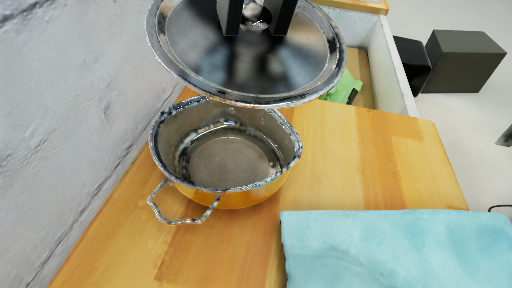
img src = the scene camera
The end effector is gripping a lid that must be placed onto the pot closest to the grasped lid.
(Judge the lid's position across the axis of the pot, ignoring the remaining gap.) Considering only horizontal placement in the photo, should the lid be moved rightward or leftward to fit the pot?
It should be moved leftward.
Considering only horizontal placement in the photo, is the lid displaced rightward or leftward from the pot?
It's displaced rightward.
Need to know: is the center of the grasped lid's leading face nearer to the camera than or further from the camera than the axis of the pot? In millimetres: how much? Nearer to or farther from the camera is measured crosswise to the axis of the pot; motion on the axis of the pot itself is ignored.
nearer, 6.1 mm
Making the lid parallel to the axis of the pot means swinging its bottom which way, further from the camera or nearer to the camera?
nearer
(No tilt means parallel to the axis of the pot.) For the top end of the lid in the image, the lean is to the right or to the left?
right
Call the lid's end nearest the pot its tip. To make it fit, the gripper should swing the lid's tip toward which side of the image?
Right
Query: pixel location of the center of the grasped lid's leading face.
[250, 34]
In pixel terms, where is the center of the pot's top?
[227, 133]
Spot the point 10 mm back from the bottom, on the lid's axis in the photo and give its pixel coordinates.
[253, 16]
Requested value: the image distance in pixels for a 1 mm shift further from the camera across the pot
1.0
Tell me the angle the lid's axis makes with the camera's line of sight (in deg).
54.3 deg
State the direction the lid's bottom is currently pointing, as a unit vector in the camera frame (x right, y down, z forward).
[-0.18, 0.54, 0.82]
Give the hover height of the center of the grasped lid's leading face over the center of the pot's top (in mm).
73.0 mm
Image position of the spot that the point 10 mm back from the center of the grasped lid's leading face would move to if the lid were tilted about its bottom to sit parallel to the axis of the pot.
[251, 14]
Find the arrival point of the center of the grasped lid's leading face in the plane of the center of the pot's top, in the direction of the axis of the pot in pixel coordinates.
[242, 140]
